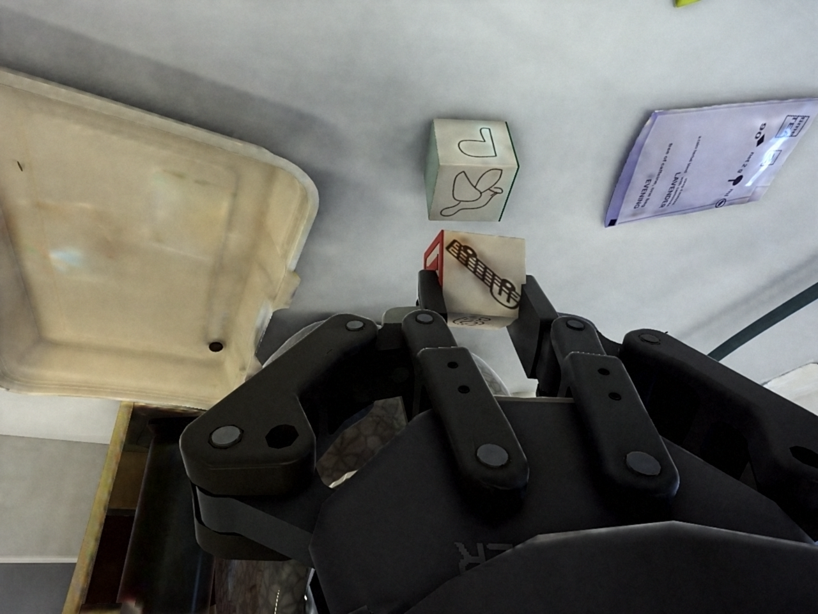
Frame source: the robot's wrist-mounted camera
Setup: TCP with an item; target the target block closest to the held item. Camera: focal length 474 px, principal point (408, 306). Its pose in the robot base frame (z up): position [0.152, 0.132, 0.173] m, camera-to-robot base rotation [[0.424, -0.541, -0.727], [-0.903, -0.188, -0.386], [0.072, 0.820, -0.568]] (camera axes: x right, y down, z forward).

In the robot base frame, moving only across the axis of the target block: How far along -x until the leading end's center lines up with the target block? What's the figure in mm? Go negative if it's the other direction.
-4.2
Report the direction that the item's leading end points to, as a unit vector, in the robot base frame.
[0.41, 0.07, -0.91]
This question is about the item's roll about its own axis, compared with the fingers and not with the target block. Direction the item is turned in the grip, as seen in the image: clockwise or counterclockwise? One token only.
clockwise
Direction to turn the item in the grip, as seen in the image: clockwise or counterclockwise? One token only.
counterclockwise
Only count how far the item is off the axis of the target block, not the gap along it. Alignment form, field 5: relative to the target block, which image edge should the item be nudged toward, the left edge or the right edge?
Right edge
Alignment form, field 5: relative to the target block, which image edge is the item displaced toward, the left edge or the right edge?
Left edge
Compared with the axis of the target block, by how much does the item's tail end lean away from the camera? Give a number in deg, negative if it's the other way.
21.4
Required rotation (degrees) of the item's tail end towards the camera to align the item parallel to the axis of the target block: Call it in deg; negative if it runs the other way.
21.4
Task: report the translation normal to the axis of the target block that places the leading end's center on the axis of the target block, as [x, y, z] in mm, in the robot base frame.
[4.2, -1.7, 0.0]
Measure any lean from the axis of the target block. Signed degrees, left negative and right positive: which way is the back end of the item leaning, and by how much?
-12.0°
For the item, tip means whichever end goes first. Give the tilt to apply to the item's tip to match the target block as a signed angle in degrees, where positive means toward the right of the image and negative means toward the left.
-12.0°
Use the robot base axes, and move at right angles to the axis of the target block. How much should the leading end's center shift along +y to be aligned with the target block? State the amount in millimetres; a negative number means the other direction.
-1.7
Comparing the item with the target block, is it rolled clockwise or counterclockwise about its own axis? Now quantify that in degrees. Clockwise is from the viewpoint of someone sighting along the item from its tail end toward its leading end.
4.0° clockwise
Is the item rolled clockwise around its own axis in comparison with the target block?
yes
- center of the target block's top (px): (471, 195)
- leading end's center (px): (471, 246)
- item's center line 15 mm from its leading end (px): (470, 284)
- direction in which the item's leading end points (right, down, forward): [0.05, -0.98, 0.20]
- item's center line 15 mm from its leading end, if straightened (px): (477, 277)
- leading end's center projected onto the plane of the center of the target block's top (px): (462, 201)
